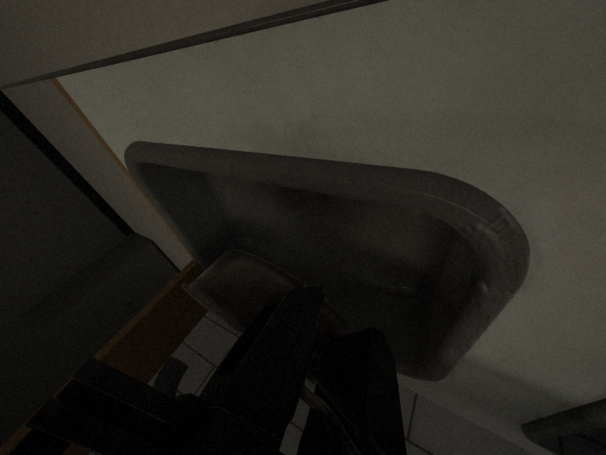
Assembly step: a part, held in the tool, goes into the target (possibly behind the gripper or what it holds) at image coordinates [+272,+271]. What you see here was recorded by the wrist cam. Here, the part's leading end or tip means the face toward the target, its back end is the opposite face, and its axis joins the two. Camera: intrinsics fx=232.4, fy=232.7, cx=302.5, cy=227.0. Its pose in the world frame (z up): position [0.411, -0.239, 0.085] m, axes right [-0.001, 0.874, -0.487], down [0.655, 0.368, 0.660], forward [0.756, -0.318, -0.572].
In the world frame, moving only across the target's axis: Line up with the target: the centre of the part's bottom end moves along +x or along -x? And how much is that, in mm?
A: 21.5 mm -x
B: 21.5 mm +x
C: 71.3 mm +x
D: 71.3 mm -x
B
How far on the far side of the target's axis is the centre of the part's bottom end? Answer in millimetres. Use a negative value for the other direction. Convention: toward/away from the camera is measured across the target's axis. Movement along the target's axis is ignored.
-28.5
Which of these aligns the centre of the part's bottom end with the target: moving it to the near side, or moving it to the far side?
far side
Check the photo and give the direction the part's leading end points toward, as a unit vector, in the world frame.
[-0.20, 0.05, -0.98]
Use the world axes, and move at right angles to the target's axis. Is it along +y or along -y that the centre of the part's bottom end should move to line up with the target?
-y
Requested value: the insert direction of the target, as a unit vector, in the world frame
[0.00, 0.00, -1.00]
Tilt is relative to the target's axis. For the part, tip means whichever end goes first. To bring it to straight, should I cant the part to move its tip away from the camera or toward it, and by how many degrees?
Tip away from the camera, 12°
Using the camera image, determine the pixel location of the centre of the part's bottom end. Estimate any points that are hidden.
(289, 289)
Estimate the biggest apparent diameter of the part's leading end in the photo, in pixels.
143
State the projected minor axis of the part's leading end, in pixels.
23
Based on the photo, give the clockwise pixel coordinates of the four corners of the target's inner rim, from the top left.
(118, 157), (525, 228), (423, 384), (215, 281)
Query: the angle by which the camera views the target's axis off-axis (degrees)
68
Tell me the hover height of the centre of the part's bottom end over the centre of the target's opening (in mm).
14.4
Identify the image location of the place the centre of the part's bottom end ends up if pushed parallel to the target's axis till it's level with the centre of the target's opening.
(301, 271)
